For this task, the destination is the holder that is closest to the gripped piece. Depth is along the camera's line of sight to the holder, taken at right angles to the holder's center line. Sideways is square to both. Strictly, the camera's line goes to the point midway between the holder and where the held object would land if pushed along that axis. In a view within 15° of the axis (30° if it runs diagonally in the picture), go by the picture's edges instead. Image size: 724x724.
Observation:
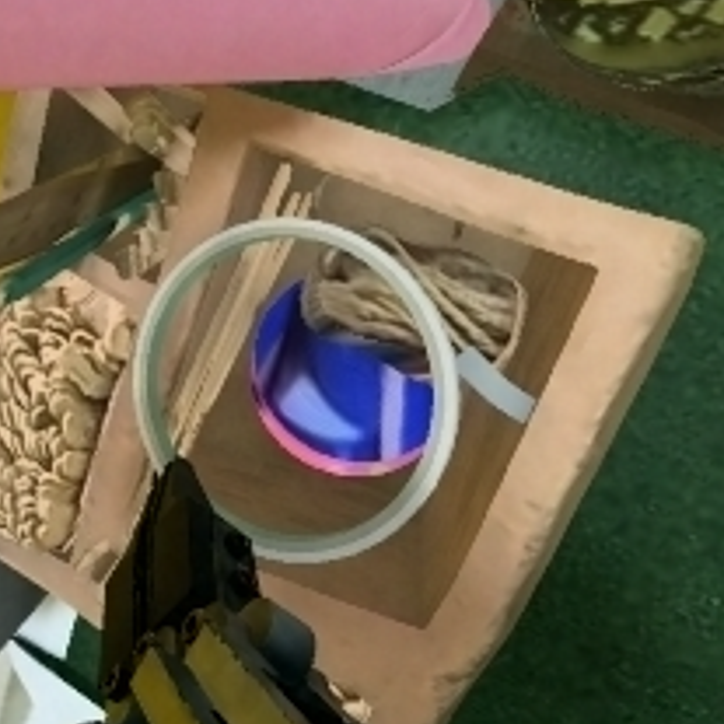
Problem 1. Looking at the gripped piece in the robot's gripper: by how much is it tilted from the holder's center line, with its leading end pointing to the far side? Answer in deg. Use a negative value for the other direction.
9

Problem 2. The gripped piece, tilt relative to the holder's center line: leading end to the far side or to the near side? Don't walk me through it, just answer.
far side
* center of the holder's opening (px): (326, 402)
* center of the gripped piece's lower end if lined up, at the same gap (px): (315, 435)
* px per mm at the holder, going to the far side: 3.2
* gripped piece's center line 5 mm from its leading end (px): (275, 382)

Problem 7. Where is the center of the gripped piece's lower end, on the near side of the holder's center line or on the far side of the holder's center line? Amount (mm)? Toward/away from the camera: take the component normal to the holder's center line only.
9.2 mm to the near side

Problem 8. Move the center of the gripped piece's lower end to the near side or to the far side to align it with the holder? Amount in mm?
9.2 mm to the far side
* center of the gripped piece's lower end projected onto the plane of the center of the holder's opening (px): (297, 356)

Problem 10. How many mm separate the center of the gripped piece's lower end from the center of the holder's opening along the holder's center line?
Unclear from this far: about 9 to 30 mm. A closer look would settle it.
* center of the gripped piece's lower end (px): (282, 381)

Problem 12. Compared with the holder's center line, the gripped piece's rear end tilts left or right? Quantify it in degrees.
15 deg left

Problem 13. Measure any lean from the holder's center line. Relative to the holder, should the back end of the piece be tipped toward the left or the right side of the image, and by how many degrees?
Toward the right side, 15 degrees

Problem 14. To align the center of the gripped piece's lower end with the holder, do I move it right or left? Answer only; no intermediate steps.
right

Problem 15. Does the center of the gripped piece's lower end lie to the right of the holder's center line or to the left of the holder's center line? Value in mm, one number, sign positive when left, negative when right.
13.0
